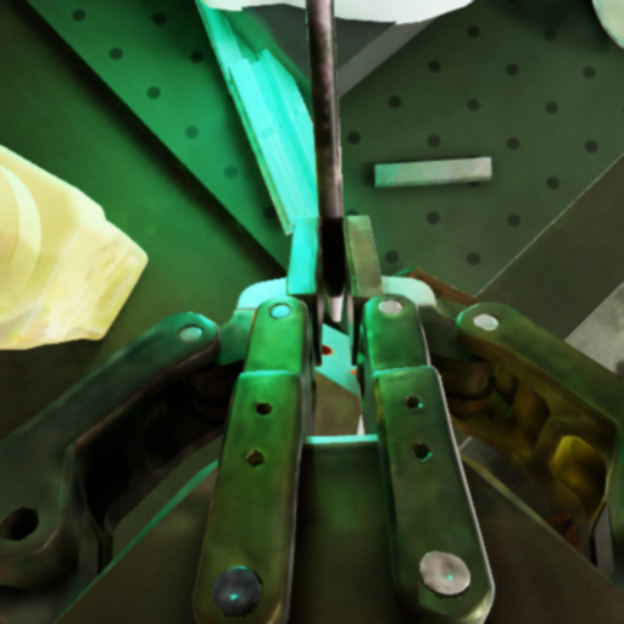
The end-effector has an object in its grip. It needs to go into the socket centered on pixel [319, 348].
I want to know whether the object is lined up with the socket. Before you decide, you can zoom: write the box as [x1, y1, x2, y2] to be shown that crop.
[250, 220, 440, 410]
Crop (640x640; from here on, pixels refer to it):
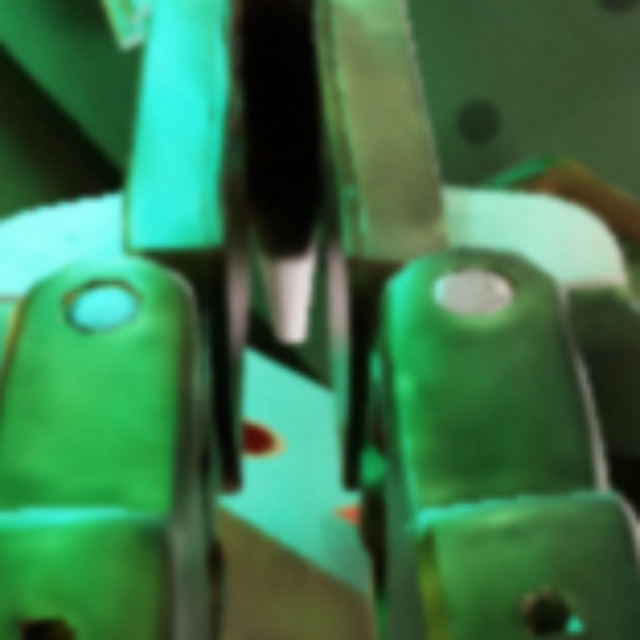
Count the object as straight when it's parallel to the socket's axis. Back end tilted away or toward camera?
toward
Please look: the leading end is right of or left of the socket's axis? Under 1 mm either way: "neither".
Right
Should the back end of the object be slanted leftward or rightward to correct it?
It should be slanted rightward.
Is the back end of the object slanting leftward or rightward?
It slants leftward.
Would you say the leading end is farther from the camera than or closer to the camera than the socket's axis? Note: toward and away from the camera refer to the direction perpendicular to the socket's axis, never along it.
Closer
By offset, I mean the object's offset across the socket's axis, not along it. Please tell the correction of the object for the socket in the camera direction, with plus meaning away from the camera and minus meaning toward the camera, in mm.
+7.3 mm
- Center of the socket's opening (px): (234, 434)
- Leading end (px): (290, 339)
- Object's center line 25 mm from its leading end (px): (276, 63)
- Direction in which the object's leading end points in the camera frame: [0.06, 0.91, 0.40]
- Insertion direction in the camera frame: [-0.14, 0.93, 0.33]
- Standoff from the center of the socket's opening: 12.8 mm
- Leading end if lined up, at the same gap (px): (254, 306)
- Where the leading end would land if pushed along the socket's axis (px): (268, 472)
